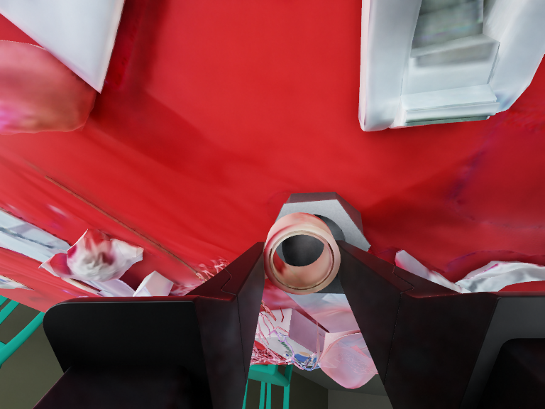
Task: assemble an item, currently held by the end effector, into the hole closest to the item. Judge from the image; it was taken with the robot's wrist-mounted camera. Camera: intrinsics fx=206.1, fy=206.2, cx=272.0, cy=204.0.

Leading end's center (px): (299, 243)
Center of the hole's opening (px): (313, 246)
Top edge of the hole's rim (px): (313, 214)
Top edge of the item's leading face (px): (299, 212)
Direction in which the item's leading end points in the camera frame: [0.07, -0.27, 0.96]
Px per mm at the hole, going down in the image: 1.7
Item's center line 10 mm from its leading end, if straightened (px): (297, 247)
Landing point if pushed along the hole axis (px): (301, 241)
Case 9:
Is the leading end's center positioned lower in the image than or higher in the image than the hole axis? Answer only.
Higher
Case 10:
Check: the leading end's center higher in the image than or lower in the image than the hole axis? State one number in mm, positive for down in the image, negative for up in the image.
-2.8
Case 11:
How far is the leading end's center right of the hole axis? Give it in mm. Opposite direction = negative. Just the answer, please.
-7.1
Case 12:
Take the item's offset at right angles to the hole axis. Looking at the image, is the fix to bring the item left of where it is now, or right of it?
The fix is to bring it right.
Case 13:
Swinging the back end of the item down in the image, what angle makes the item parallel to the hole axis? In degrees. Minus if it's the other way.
-16
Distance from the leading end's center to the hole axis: 7.6 mm
